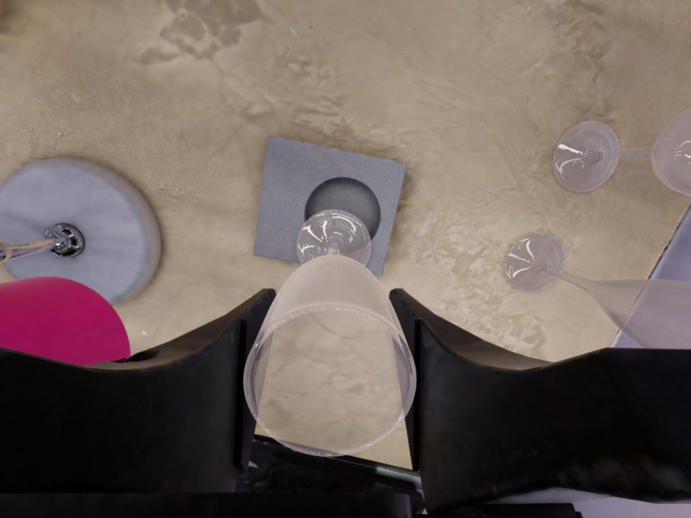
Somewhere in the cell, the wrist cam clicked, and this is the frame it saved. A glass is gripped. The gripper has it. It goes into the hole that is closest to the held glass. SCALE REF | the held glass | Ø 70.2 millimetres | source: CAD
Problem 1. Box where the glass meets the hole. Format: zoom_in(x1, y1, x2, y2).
zoom_in(200, 160, 470, 430)
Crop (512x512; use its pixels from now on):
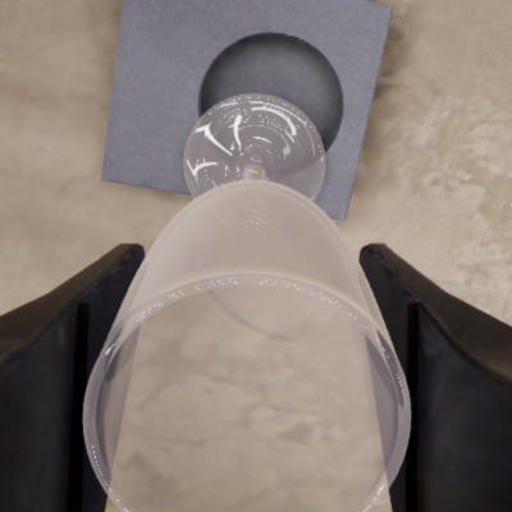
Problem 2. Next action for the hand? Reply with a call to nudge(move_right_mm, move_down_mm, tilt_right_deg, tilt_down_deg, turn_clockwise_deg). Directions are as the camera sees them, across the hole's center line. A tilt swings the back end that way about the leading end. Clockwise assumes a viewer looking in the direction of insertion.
nudge(8.2, -27.8, 2, 0, 0)
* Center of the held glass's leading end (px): (254, 164)
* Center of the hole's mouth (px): (271, 107)
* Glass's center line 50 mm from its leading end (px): (253, 188)
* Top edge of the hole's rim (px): (270, 32)
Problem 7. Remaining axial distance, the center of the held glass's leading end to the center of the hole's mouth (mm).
Can't tell exactly when looking along the axis: probably 0 to 10 mm. A side view would settle it.
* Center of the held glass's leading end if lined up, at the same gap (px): (271, 108)
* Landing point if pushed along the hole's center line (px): (254, 162)
